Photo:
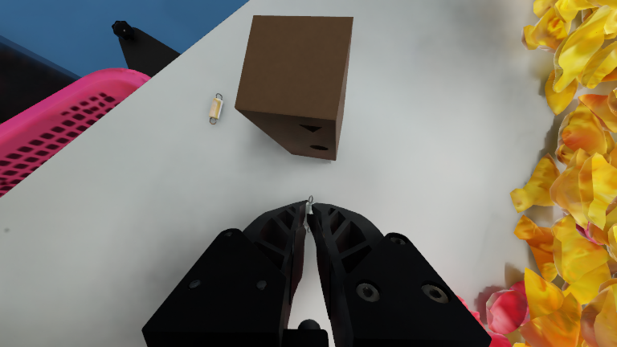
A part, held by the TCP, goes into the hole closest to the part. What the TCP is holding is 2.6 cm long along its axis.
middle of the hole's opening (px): [319, 147]
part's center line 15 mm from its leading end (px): [310, 216]
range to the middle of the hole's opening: 11.3 cm
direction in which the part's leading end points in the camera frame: [0.04, -0.99, -0.16]
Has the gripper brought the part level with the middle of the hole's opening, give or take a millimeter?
no
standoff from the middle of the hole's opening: 30.2 mm
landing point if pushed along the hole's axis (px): [318, 150]
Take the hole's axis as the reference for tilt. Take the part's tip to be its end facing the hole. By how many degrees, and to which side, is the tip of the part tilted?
7° to the left
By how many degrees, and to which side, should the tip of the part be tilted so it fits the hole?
7° to the right
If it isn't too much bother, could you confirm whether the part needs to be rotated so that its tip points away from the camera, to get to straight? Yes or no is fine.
Yes
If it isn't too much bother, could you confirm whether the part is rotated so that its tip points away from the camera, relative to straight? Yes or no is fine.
No
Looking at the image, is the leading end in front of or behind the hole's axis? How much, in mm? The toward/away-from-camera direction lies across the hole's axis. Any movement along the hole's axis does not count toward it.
Can't tell exactly from this view: probably between 4.0 mm behind and 17.0 mm behind. I'd look again from closer, or from another side.
